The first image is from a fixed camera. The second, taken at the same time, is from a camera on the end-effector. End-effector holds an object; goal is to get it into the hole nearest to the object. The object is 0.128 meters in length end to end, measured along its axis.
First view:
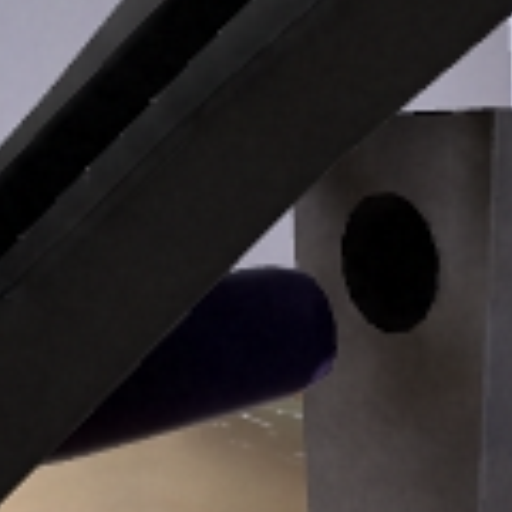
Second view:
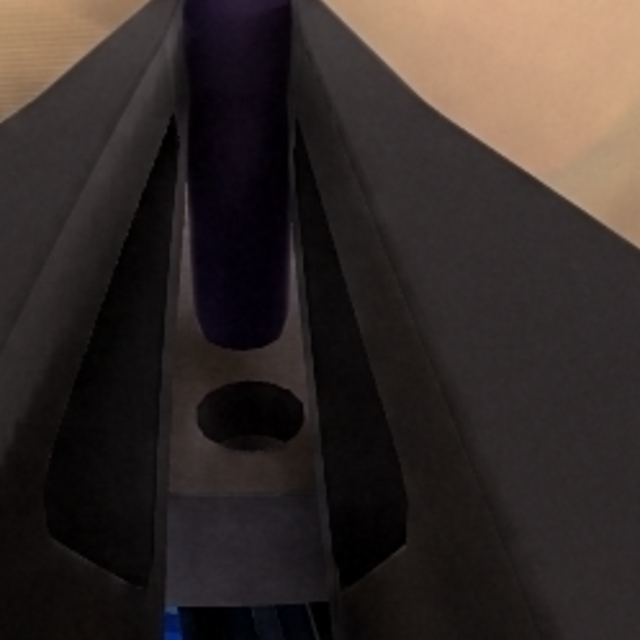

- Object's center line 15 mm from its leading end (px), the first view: (174, 356)

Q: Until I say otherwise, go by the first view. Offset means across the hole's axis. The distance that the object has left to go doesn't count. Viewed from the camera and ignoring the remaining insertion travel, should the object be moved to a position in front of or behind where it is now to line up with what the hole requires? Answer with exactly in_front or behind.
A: in_front

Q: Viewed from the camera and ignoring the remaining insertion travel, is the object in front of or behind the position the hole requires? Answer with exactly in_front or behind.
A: behind
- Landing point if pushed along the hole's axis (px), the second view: (245, 394)

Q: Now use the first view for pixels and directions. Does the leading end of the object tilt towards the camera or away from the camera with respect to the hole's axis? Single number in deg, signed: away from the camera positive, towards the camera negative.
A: -0.5
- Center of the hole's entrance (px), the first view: (386, 264)
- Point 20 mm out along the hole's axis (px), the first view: (229, 292)
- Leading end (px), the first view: (309, 324)
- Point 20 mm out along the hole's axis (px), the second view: (246, 298)
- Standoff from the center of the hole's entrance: 11.4 mm
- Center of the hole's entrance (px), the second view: (250, 414)
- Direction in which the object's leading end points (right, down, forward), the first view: [0.74, -0.25, 0.62]
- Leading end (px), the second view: (242, 332)
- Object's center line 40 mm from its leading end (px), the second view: (237, 45)
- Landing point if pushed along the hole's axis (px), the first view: (390, 306)
